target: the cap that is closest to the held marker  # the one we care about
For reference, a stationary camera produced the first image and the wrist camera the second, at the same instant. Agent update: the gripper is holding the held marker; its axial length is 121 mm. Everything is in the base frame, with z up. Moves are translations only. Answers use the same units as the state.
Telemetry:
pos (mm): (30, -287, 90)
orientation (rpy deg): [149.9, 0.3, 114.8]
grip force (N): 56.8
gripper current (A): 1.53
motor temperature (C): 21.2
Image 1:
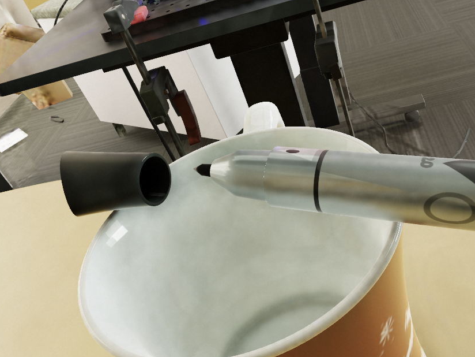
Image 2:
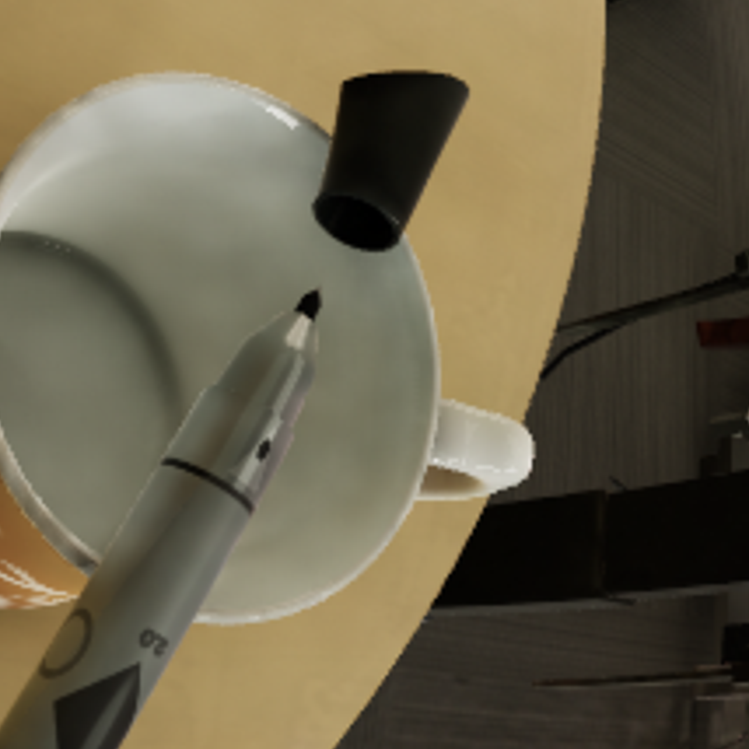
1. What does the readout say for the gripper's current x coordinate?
30 mm
